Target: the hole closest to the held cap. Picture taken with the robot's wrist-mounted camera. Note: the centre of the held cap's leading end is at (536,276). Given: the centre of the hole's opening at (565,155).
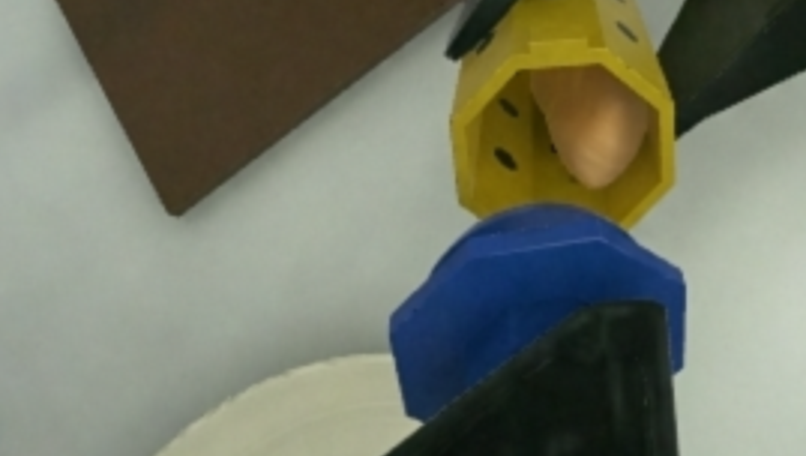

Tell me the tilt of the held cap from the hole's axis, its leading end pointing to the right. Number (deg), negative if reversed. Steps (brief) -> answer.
Leading end at (536,276)
10 mm back along its center line: (542,326)
If it were straight, that would be at (536,318)
The difference has a component of 4.7 px to the right
At about 6.14 px/mm, that's 4.7 / 6.14 = 0.8 mm
Its tail end leans asin(0.8 / 10) = 5° that way, so its leading end points to the left
=> -5
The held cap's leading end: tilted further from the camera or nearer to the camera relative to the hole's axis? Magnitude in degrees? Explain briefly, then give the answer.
Leading end at (536,276)
10 mm back along its center line: (542,326)
If it were straight, that would be at (536,318)
The difference has a component of 8.8 px further from the camera
At about 5.09 px/mm, that's 8.8 / 5.09 = 1.7 mm
Its tail end leans asin(1.7 / 10) = 10° that way, so its leading end points nearer to the camera
=> Nearer, 10°
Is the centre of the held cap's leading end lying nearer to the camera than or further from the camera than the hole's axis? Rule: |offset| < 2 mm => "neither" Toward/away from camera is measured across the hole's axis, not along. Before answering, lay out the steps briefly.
Leading end at (536,276), hole at (565,155)
Gap along the axis ≈ 28.0 mm
Pushed straight in, it lands at (535,186)
Its miss has a component of 29.0 px further from the camera
Scale that way ≈ 4.25 px/mm
Offset = 29.0 / 4.25 = 6.8 mm
=> Further
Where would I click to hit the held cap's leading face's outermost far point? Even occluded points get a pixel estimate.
(539,346)
